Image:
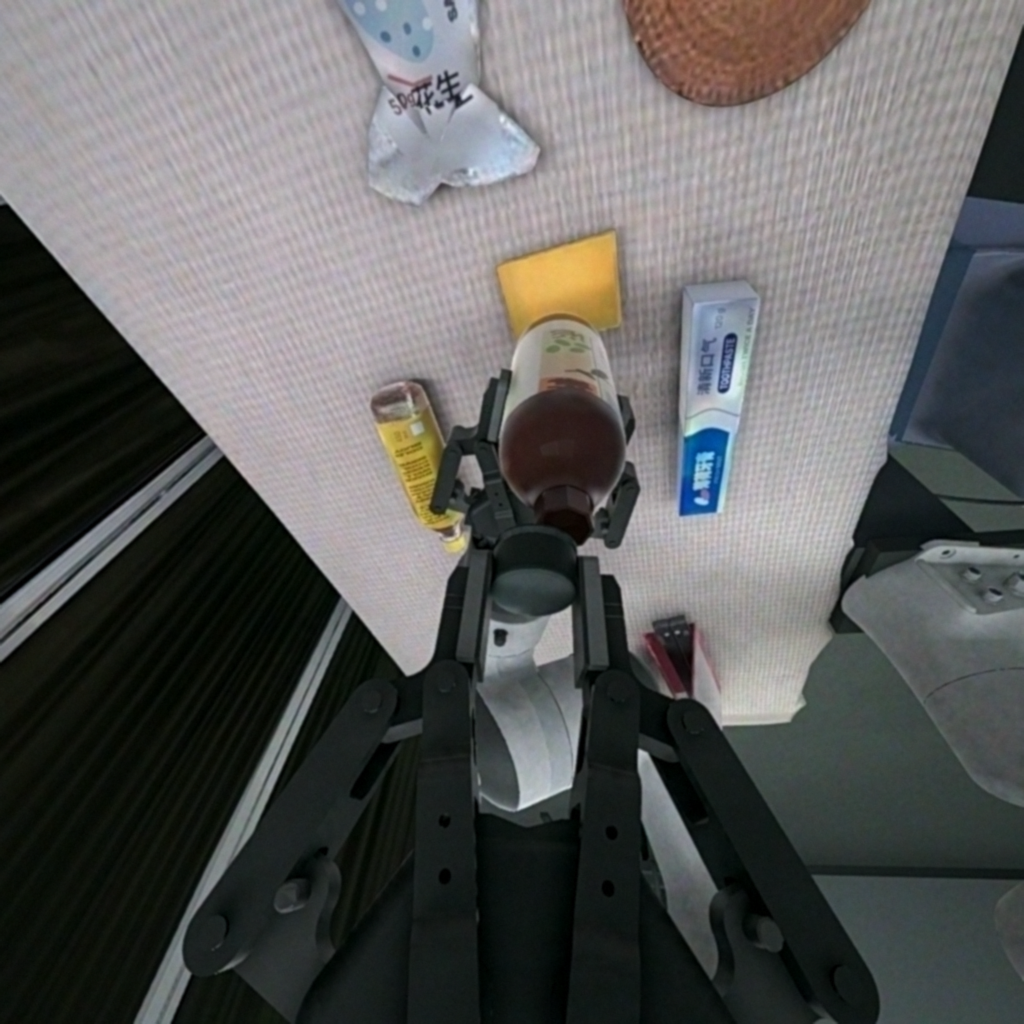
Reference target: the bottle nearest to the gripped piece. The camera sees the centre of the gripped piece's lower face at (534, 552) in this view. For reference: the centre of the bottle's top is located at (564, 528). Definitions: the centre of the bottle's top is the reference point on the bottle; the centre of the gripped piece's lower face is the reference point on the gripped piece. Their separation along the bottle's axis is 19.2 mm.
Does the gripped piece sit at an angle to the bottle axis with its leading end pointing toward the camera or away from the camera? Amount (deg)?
5° toward
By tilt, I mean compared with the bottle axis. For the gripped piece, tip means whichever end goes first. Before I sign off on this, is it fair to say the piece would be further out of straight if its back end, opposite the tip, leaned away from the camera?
Yes
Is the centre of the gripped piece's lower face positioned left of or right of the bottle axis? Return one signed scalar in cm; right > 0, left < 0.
-1.1
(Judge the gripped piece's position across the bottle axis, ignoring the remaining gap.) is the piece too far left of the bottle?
yes
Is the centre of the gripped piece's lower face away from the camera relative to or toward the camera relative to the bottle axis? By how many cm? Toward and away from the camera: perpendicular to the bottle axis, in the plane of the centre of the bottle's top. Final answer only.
0.7 cm toward
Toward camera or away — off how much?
7 mm toward the camera.
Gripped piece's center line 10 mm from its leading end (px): (533, 575)
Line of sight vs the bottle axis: 43°
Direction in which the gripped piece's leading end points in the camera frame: [0.07, -0.72, 0.69]
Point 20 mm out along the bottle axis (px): (565, 566)
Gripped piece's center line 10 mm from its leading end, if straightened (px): (534, 573)
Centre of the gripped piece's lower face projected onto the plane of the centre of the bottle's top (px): (535, 516)
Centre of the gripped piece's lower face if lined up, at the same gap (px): (565, 565)
